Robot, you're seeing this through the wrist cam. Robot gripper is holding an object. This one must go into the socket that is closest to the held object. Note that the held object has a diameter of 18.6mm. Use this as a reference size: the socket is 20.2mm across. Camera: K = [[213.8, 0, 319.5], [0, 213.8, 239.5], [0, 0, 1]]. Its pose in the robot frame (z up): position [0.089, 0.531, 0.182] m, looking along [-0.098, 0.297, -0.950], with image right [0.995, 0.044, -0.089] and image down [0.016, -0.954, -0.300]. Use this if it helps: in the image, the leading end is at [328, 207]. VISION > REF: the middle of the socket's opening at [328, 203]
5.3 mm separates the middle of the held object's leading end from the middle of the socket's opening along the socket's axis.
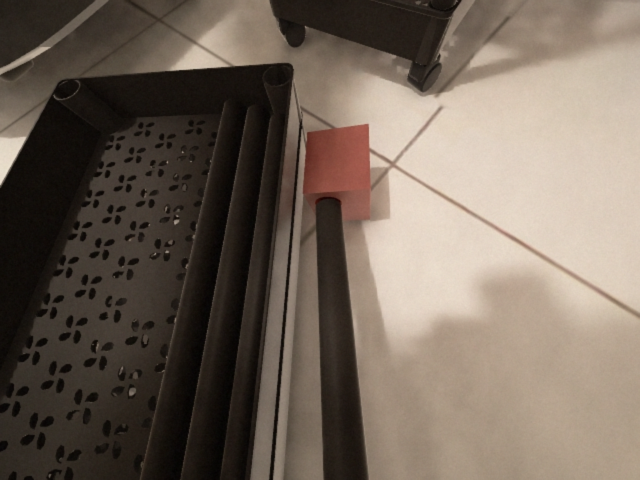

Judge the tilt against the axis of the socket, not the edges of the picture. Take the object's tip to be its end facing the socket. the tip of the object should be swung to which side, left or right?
right
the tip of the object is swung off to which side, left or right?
left
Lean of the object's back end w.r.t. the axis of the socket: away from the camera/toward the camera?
Toward
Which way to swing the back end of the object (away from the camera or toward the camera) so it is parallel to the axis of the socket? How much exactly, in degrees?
Away, 12°
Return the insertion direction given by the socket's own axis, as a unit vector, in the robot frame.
[0.00, 1.00, 0.00]
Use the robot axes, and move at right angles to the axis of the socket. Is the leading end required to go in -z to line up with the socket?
Yes
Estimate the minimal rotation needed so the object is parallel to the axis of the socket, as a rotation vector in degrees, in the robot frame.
[12, 0, -6]
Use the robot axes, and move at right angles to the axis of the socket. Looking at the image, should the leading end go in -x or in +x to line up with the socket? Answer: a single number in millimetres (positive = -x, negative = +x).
0.4
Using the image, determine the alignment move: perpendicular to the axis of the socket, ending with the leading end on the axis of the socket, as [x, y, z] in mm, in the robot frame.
[-0.4, 0.0, -4.5]
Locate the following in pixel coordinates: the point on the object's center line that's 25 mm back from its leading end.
[330, 236]
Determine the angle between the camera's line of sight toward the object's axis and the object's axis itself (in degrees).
52°
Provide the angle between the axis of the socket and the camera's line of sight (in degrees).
63°
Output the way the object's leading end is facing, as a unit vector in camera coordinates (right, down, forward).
[-0.03, -0.87, 0.49]
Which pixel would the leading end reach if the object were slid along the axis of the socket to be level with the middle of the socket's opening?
[328, 200]
